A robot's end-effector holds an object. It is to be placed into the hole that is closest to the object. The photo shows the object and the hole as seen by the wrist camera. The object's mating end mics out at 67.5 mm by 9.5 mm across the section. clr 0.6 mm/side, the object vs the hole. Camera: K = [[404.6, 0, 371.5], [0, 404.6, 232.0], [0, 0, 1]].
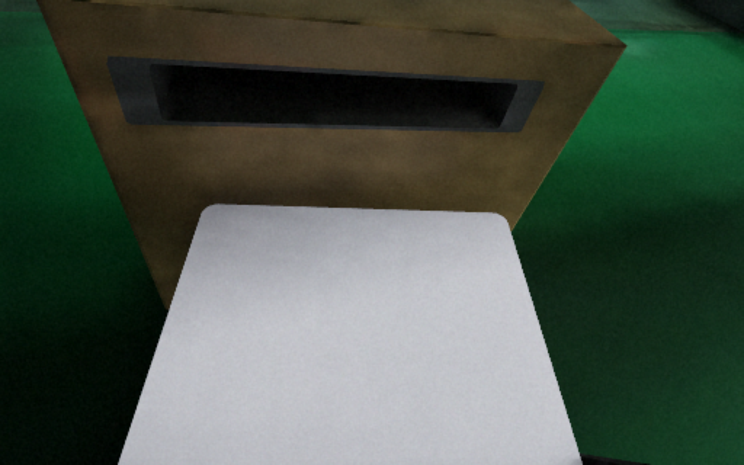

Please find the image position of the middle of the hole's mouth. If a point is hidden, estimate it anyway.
[351, 101]

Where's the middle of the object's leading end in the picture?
[357, 220]

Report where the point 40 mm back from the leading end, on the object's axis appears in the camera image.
[357, 399]

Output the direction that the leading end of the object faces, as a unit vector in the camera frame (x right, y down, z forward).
[-0.02, -0.77, 0.63]

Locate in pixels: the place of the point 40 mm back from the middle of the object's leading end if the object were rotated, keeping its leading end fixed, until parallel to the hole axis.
[398, 394]

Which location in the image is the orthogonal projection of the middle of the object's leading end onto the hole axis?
[357, 123]

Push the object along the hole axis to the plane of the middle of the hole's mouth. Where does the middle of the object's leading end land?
[352, 198]

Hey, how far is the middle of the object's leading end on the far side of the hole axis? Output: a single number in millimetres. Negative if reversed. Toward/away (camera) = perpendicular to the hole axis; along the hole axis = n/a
26.0

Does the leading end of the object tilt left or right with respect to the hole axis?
right

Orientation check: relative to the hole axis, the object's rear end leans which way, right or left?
left

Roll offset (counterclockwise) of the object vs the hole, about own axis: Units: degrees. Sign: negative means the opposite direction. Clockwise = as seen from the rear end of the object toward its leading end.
5

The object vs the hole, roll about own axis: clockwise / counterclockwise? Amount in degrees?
counterclockwise, 5°
